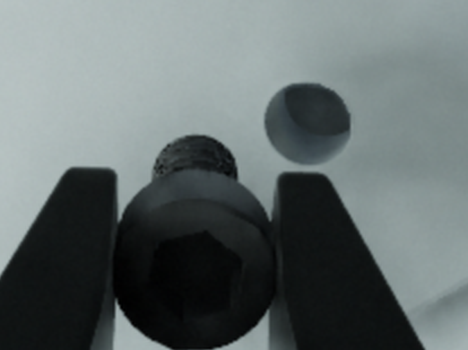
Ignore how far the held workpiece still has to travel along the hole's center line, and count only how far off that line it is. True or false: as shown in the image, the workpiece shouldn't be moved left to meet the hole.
True
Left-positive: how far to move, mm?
-8.8 mm
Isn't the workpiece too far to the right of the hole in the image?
No
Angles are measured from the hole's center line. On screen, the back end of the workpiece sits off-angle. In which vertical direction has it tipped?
Up
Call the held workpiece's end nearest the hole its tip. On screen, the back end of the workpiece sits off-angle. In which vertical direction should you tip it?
Down
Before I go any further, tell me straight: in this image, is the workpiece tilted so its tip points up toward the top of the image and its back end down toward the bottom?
No
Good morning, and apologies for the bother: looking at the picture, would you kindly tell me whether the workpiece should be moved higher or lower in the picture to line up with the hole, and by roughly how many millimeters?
Higher, by 1.9 mm
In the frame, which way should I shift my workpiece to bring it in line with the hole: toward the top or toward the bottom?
top
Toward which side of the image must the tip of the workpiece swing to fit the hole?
Right
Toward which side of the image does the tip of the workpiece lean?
Left
